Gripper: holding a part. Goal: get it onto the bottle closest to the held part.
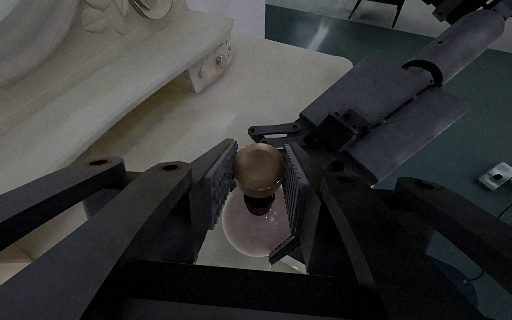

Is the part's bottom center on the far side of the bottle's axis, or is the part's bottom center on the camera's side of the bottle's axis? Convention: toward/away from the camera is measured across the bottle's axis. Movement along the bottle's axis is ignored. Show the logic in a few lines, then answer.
Bottom at [258, 175], bottle at [259, 192]
Gap along the axis ≈ 23.0 mm
Pushed straight on, it lands at [258, 188]
Its miss has a component of 4.0 px away from the camera
Scale that way ≈ 1.32 px/mm
Offset = 4.0 / 1.32 = 3.0 mm
=> Far side
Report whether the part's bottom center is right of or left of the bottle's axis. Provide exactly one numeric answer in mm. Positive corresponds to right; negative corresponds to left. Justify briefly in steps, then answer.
Bottom at [258, 175], bottle at [259, 192]
Gap along the axis ≈ 23.0 mm
Pushed straight on, it lands at [258, 188]
Its miss has a component of 0.5 px left
Scale that way ≈ 1.38 px/mm
Offset = 0.5 / 1.38 = 0.4 mm
=> -0.4
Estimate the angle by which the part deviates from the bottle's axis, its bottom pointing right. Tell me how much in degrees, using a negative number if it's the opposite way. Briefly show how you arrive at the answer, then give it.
Bottom at [258, 175]
10 mm back along its center line: [258, 168]
If it were straight, that would be at [258, 168]
The difference has a component of 0.2 px right
At about 1.77 px/mm, that's 0.2 / 1.77 = 0.1 mm
Its upper end leans asin(0.1 / 10) = 1° that way, so its bottom points left
=> -1
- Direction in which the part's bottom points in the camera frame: [0.00, 0.49, 0.87]
